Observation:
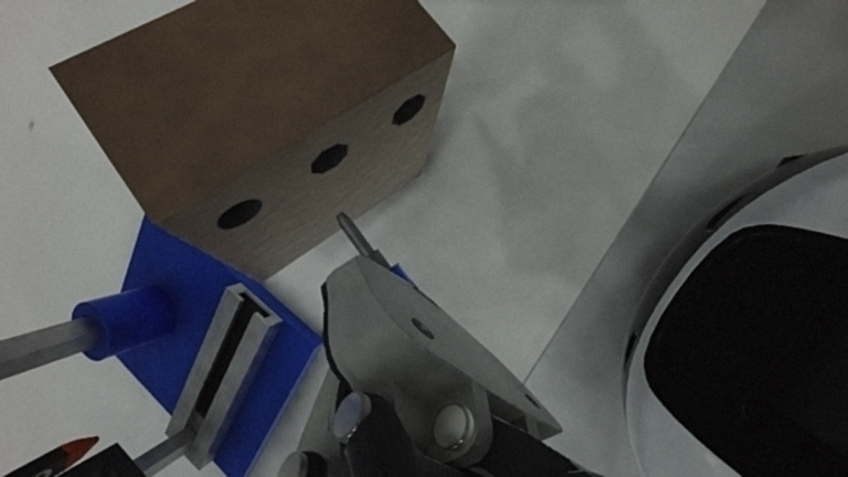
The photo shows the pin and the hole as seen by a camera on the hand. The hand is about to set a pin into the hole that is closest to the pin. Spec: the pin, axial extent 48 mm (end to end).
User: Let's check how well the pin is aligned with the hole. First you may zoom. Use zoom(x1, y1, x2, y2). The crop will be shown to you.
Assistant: zoom(260, 140, 430, 310)
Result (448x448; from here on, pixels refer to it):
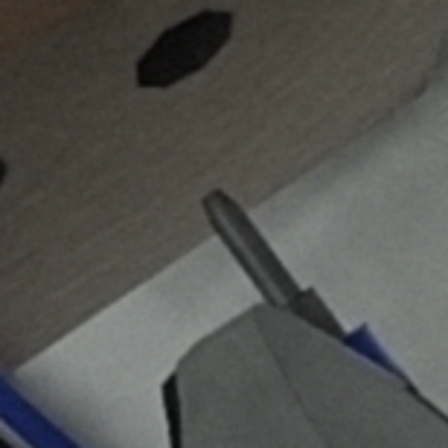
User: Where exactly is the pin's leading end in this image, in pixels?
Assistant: [210, 194]
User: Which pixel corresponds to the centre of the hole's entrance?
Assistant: [185, 50]
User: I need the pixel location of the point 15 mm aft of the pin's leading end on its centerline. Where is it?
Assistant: [288, 302]
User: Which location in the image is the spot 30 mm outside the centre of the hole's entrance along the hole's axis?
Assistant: [345, 258]
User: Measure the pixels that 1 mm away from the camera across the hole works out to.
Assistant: 3.9
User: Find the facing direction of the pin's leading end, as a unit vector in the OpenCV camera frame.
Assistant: [-0.59, -0.81, -0.03]
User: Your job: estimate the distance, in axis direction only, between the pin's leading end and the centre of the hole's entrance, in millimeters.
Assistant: 14.3 mm
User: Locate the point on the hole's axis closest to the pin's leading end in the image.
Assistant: [260, 147]
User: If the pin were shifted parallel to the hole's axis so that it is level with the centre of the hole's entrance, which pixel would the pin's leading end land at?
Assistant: [137, 98]
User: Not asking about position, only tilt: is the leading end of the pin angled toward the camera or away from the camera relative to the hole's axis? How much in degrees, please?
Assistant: Toward, 10 degrees
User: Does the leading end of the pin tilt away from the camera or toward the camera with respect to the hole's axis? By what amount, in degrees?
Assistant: Toward, 10 degrees
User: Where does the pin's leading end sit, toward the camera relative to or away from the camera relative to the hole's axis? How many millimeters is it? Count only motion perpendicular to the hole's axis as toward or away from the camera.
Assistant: Away, 2.9 mm
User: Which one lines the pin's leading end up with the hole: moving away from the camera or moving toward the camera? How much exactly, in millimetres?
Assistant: Toward, 2.9 mm
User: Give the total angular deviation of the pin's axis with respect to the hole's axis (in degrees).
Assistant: 10 degrees
